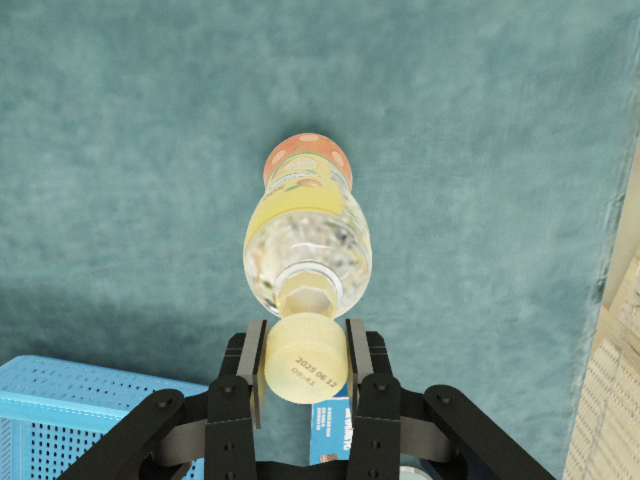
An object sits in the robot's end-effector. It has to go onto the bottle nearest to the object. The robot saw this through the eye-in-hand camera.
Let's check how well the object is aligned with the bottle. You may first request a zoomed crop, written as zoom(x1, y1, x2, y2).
zoom(240, 280, 400, 440)
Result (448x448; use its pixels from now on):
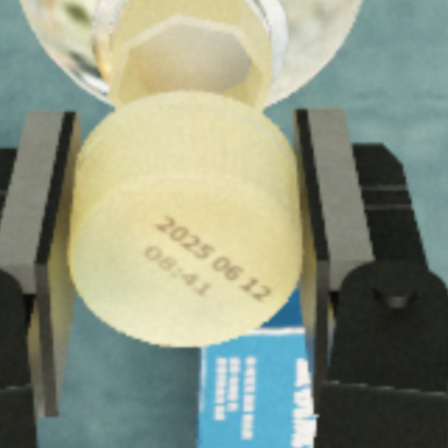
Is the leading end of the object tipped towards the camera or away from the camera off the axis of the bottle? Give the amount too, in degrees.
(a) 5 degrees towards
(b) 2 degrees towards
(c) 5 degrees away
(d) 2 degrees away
a
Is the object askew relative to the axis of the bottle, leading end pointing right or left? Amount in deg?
0 degrees
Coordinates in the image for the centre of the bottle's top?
(190, 87)
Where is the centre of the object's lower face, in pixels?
(186, 179)
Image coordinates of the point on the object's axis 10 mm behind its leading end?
(186, 230)
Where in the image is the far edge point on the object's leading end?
(186, 263)
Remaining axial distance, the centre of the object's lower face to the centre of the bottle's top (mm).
23.5 mm
